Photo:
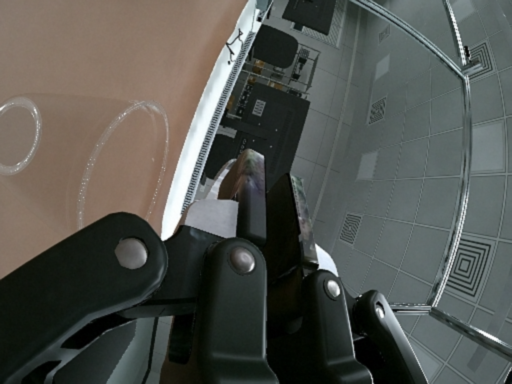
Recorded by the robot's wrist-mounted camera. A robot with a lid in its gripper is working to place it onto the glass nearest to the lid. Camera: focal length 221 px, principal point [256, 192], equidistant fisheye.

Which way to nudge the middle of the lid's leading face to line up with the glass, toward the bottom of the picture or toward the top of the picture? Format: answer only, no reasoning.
up

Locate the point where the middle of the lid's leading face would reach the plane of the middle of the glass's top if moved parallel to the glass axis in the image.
[123, 219]

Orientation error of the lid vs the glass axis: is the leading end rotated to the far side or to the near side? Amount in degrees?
near side, 14°

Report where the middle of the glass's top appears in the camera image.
[135, 186]

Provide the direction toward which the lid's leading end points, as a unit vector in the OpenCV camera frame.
[-0.86, -0.38, -0.33]

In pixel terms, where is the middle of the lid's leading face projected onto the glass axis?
[207, 211]

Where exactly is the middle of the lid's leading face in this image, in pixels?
[195, 246]

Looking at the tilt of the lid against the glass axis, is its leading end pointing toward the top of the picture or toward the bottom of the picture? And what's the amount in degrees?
up, 2°

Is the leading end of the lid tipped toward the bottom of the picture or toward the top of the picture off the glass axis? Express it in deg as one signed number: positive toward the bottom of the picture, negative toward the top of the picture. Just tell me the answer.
-2

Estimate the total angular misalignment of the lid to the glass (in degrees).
14°
